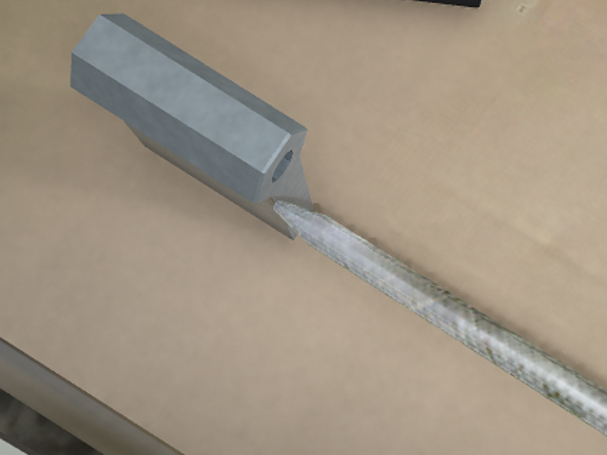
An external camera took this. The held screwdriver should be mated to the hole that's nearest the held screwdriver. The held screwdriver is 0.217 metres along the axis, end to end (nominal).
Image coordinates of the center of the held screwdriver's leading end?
x=277, y=205
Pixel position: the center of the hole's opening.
x=282, y=166
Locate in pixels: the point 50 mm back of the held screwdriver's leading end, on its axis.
x=528, y=362
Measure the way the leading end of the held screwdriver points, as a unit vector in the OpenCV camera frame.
[-0.78, -0.50, 0.38]
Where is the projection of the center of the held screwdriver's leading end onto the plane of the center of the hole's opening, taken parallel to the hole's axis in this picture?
x=262, y=195
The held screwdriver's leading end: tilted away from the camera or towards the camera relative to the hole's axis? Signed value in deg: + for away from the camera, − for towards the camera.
19
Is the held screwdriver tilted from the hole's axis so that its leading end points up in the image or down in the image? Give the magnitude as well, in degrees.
Down, 1°
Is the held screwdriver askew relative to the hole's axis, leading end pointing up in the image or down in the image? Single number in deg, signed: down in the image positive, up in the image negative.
1
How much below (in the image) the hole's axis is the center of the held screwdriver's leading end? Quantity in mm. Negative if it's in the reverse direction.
5.8
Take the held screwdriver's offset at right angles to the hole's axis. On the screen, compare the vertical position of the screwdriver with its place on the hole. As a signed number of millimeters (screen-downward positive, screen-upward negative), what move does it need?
-5.8 mm
